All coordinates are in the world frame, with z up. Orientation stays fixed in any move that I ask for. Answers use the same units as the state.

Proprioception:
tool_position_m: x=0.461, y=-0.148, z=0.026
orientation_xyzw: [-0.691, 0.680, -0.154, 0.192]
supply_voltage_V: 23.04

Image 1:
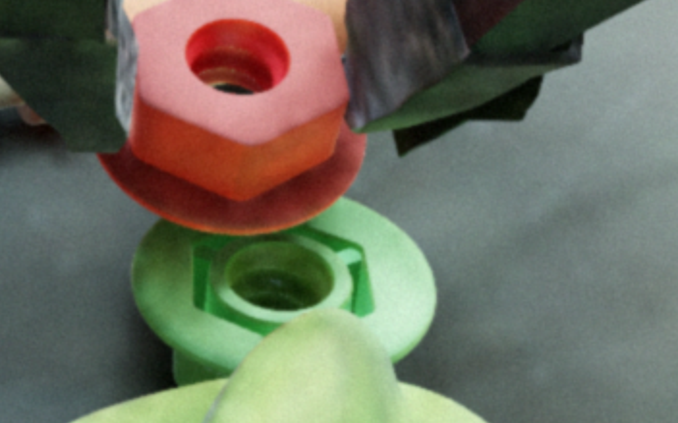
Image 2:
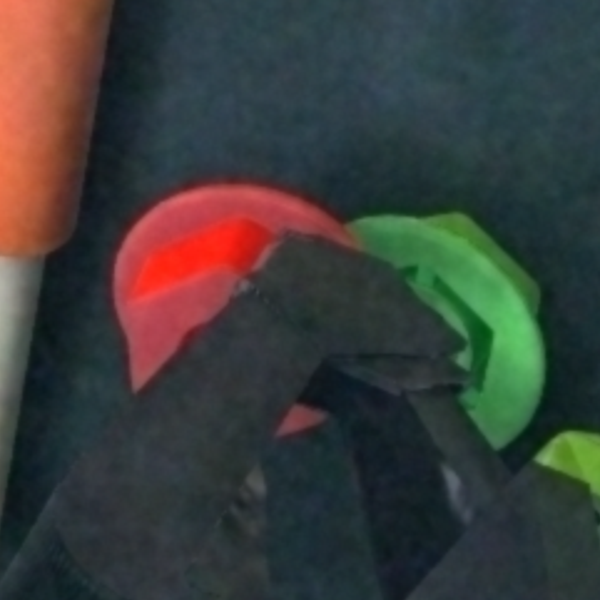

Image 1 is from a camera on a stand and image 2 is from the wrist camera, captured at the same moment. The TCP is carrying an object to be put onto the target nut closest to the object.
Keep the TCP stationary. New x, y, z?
x=0.461, y=-0.148, z=0.026

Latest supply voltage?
23.04 V

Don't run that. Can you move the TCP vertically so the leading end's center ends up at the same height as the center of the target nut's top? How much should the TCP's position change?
x=0.000, y=0.000, z=-0.008
